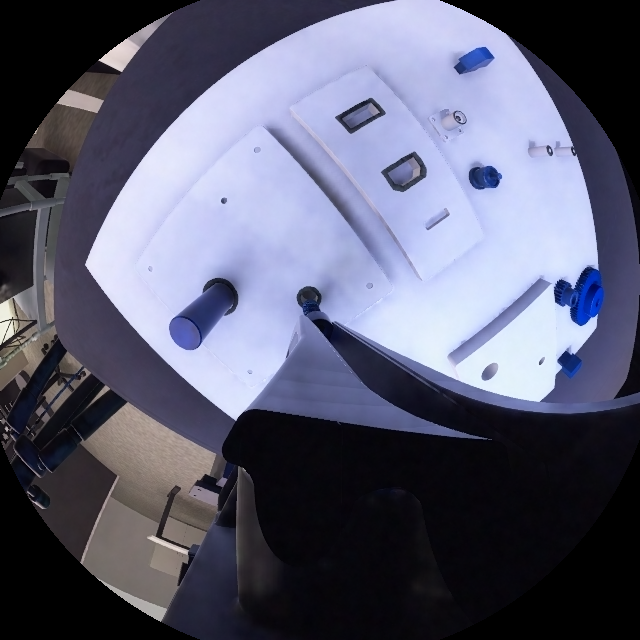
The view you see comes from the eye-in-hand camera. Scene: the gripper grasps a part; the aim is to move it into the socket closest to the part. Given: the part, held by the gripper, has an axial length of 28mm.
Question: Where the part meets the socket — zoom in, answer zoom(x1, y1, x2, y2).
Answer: zoom(260, 260, 360, 360)
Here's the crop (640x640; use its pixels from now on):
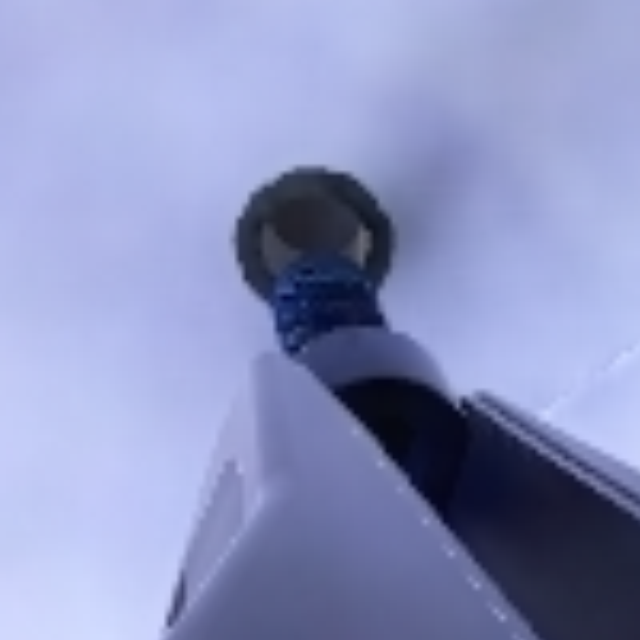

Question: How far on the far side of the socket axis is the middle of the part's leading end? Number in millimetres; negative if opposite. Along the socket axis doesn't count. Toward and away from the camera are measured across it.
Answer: 2

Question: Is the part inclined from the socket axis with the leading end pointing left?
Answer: yes

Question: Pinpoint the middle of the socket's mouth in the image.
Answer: (313, 246)

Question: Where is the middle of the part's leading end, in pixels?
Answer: (320, 295)

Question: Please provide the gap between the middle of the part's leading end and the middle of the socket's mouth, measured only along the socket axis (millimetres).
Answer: 6

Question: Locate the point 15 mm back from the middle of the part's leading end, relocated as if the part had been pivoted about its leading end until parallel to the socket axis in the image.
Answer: (316, 377)

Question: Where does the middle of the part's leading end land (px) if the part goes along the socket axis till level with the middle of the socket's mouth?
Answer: (322, 267)
